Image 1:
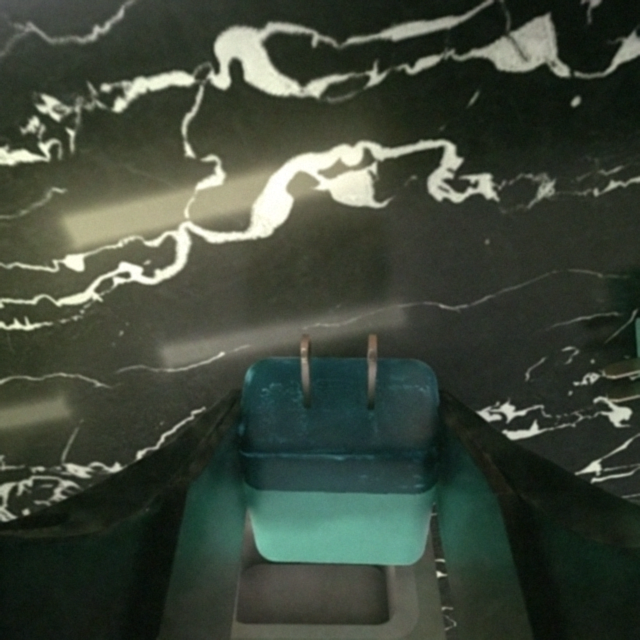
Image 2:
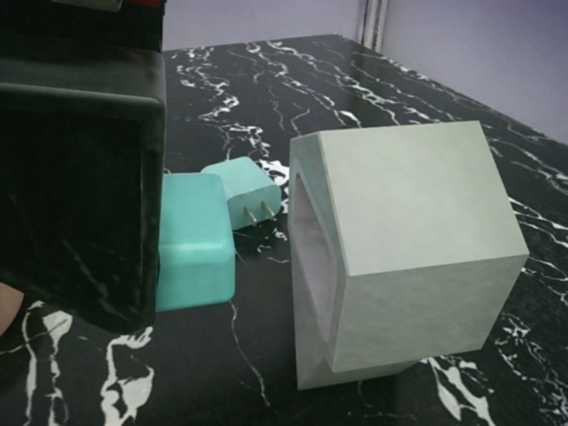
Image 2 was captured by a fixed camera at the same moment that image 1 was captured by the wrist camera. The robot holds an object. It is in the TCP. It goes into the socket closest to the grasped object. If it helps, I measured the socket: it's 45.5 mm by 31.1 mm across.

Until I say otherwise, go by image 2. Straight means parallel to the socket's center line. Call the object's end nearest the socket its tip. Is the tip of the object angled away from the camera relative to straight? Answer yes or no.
yes
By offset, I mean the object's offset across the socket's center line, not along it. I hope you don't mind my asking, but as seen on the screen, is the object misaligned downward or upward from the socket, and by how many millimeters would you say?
Upward, 6.0 mm
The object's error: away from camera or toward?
Away from the camera.
